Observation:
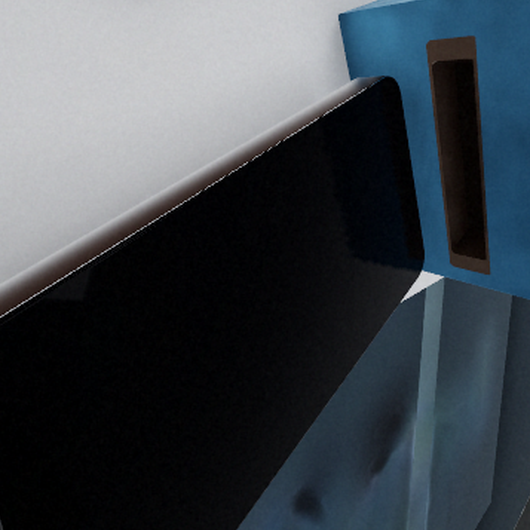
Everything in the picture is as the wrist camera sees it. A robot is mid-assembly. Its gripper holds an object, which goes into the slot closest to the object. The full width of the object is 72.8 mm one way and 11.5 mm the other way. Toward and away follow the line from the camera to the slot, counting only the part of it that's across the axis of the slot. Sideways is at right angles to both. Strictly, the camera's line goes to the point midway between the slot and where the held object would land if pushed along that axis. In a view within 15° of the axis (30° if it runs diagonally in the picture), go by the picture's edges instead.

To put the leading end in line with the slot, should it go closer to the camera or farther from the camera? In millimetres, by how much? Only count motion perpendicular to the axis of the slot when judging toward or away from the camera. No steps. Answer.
closer, 7.7 mm
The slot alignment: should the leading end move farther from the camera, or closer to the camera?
closer
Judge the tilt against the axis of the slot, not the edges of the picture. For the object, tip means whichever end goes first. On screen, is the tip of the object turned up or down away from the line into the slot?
up
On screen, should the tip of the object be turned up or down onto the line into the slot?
down
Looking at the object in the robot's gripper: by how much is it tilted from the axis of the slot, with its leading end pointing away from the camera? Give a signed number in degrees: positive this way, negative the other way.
1.5
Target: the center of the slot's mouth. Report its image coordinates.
(460, 168)
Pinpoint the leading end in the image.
(398, 176)
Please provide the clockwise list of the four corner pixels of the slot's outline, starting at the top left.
(431, 61), (472, 58), (486, 260), (451, 252)
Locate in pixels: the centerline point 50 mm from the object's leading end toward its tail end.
(311, 261)
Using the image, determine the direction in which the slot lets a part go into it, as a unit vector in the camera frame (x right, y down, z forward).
[0.63, -0.46, 0.63]
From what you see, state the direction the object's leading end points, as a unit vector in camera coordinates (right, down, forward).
[0.59, -0.47, 0.65]
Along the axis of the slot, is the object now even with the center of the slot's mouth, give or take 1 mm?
no
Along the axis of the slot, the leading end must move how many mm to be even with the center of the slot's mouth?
16.8 mm
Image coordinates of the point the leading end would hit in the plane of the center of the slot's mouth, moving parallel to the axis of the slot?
(422, 156)
